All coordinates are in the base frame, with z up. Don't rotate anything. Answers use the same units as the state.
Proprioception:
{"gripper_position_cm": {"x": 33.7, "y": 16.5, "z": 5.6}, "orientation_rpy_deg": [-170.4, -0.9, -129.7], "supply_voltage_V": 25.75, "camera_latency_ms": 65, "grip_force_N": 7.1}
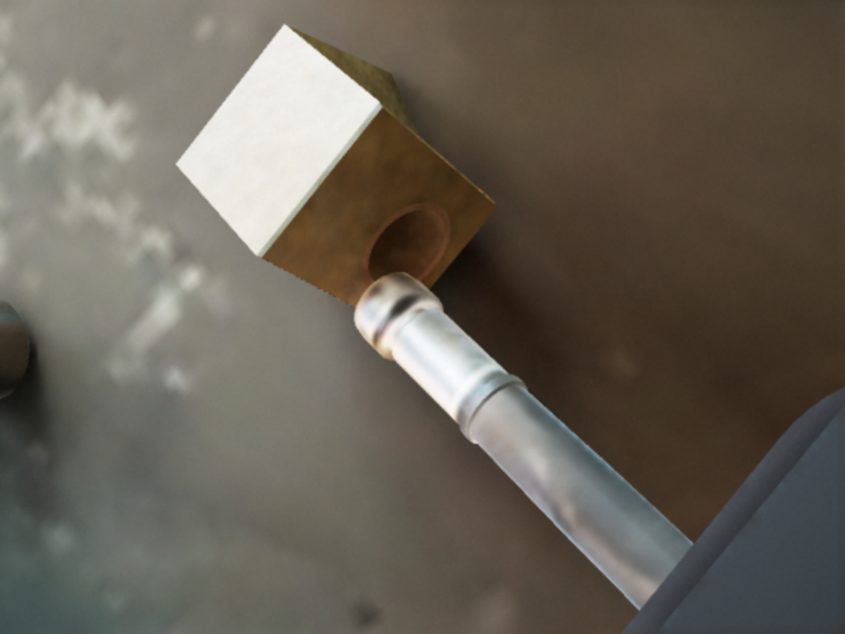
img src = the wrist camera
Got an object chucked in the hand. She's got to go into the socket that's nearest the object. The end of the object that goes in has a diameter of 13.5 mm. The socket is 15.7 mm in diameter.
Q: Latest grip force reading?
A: 7.1 N
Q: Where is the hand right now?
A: {"x": 33.7, "y": 16.5, "z": 5.6}
